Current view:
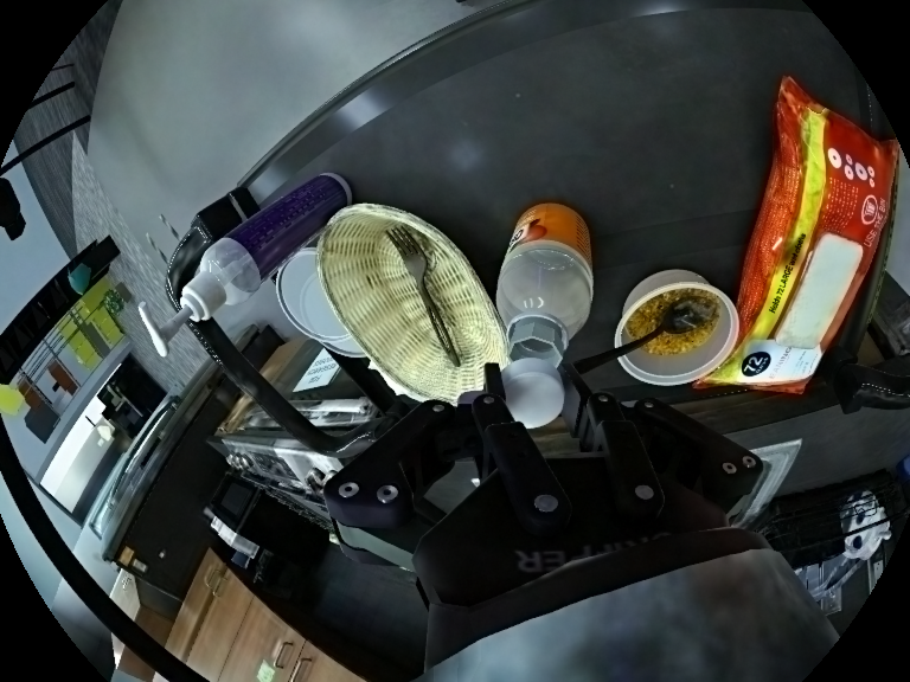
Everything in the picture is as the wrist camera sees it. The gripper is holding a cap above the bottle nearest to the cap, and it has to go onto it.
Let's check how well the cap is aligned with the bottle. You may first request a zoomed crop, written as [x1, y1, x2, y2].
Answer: [480, 300, 600, 420]
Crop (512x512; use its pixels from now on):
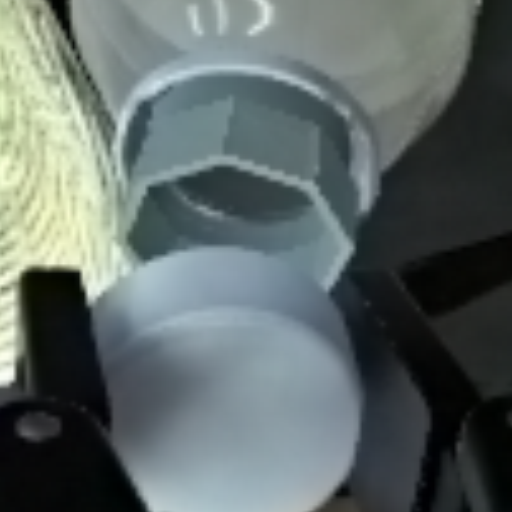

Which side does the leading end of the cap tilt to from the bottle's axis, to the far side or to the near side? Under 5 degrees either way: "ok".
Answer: far side

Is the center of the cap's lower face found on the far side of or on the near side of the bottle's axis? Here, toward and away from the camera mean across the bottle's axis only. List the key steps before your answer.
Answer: Leading end at [208, 368], bottle at [233, 246]
Gap along the axis ≈ 10.2 mm
Pushed straight on, it lands at [219, 305]
Its miss has a component of 60.5 px to the far side
Scale that way ≈ 5.6 px/mm
Offset = 60.5 / 5.6 = 10.8 mm
Final answer: far side

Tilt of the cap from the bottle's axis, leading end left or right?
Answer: left

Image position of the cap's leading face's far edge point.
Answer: [196, 477]

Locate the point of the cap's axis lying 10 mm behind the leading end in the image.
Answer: [216, 419]

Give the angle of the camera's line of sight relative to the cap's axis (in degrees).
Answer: 36 degrees

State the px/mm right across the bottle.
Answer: 8.4

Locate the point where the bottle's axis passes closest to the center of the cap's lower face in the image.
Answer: [222, 309]

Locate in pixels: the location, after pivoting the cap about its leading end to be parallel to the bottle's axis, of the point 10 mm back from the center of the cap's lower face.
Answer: [196, 434]
